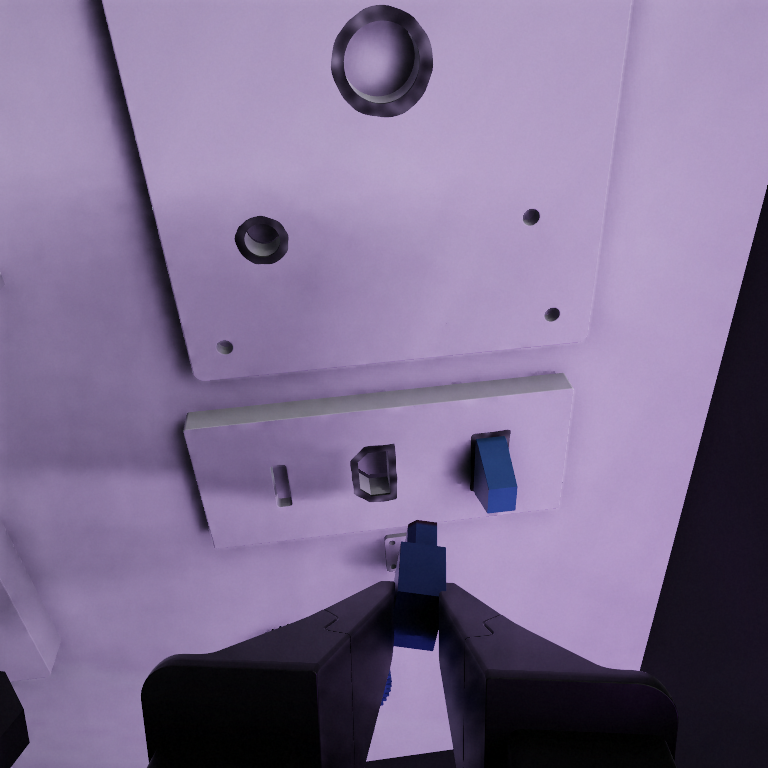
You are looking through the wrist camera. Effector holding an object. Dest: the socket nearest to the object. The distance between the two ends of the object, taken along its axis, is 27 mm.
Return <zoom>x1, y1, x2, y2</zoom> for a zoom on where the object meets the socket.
<zoom>270, 440, 520, 690</zoom>
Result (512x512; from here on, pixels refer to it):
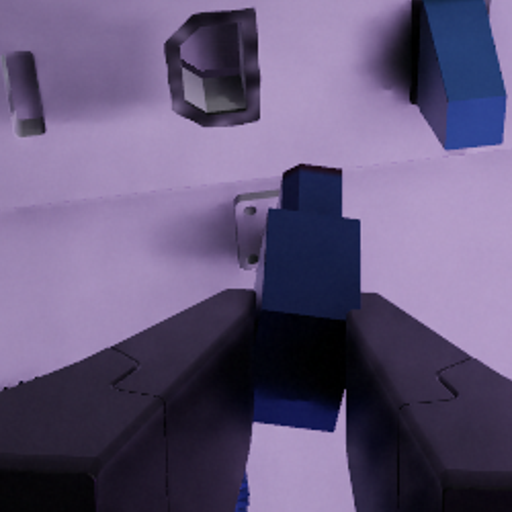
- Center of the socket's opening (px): [213, 71]
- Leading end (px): [305, 208]
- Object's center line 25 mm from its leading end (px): [299, 361]
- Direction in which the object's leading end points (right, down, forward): [0.07, -0.55, 0.83]
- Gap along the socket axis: 30.2 mm
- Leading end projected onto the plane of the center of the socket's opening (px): [274, 62]

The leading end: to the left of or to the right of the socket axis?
Right

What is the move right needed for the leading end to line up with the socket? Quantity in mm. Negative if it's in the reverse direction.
-9.5

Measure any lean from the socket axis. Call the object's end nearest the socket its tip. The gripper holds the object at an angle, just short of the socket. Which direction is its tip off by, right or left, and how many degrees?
Right, 10 degrees

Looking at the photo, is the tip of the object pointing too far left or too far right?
It's pointing too far right.
